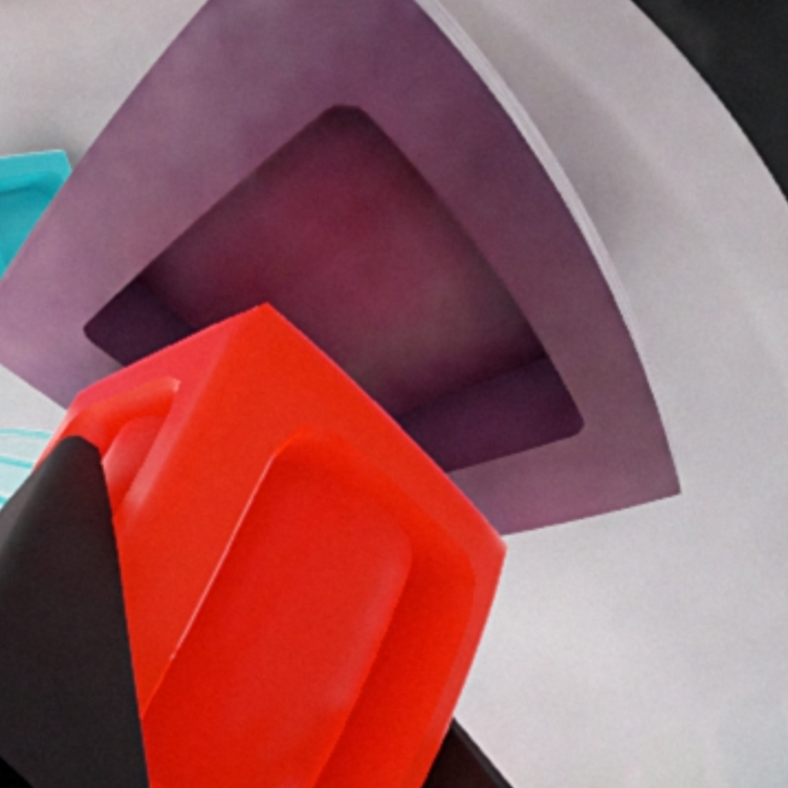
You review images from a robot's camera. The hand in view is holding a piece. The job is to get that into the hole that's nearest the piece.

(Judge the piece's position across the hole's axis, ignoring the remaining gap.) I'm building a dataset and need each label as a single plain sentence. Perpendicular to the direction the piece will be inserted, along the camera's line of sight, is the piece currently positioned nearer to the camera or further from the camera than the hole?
It is positioned further from the camera.
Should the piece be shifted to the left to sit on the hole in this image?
No
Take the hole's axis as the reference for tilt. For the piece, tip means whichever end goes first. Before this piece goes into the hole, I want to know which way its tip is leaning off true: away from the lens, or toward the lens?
Toward the lens
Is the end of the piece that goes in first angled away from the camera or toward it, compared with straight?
toward
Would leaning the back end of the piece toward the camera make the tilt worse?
No
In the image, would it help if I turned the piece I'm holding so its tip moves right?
No
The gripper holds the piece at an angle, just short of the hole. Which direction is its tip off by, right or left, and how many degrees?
Right, 8 degrees
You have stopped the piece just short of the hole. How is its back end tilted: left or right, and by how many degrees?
Left, 8°
